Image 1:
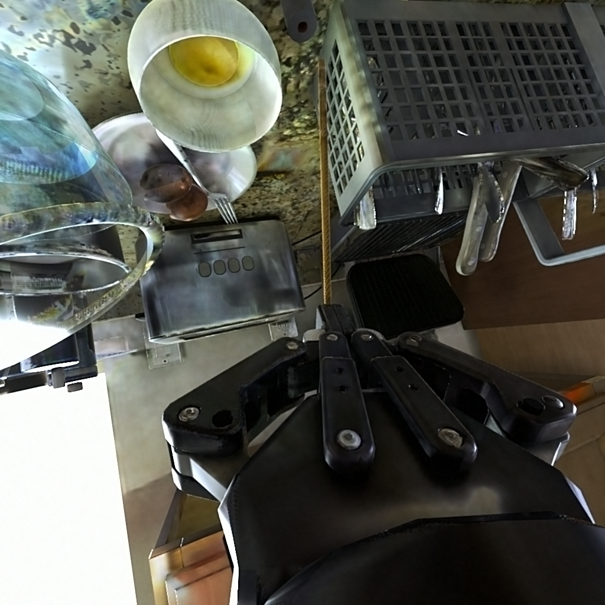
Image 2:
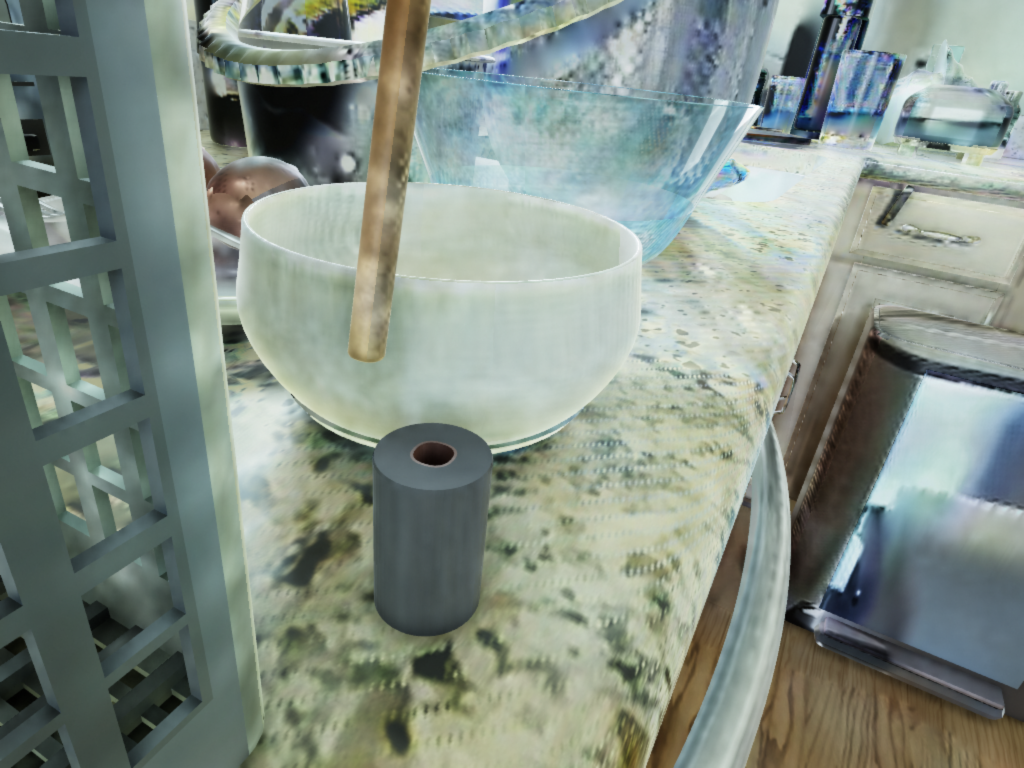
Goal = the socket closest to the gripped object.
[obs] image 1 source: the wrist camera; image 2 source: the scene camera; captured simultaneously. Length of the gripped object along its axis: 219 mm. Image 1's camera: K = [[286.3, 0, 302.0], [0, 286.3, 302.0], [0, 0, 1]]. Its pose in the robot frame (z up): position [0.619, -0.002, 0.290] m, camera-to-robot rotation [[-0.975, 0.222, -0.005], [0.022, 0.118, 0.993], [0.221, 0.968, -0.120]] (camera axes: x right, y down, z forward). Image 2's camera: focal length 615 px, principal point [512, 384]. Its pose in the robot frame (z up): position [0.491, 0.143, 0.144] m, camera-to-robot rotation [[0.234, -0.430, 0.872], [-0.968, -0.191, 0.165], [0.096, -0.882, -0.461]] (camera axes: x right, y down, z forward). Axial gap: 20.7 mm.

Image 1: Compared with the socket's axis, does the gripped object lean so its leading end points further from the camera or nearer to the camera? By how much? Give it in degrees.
further, 5°
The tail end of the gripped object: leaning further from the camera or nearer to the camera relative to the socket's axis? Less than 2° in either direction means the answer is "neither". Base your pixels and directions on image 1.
nearer
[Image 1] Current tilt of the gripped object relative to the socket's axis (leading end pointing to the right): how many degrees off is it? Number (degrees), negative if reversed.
11
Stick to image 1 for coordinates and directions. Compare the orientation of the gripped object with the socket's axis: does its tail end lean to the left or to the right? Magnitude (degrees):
left, 11°
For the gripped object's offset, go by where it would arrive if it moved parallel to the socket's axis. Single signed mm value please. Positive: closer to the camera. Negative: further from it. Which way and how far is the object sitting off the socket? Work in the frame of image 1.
-10.3
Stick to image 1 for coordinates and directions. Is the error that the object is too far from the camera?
Yes
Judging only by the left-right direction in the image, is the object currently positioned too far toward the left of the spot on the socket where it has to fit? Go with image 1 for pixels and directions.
No
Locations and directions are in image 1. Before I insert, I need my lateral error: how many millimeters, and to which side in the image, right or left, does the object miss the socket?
6.6 mm, right
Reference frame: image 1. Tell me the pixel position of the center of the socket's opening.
[302, 27]
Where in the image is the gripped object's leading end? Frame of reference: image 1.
[321, 61]
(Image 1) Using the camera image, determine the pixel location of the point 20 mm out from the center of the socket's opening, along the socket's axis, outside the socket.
[309, 52]
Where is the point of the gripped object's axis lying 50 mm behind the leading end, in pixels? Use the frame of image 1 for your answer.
[323, 124]
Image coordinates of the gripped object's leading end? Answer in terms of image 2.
[365, 359]
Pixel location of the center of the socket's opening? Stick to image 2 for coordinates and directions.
[433, 453]
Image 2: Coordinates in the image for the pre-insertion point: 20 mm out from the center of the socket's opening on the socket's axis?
[438, 350]
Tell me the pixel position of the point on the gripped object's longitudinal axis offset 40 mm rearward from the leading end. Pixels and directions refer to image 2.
[401, 67]
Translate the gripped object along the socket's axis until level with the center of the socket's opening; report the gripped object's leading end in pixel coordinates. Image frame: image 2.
[367, 472]
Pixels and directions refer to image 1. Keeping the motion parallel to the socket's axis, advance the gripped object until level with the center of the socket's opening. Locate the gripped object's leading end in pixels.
[315, 36]
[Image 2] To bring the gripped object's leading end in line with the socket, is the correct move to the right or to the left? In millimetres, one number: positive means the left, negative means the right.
-11.0
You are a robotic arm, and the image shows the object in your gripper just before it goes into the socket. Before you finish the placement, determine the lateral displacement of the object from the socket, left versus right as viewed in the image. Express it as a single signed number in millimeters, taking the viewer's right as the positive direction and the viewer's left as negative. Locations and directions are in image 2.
-11.0 mm
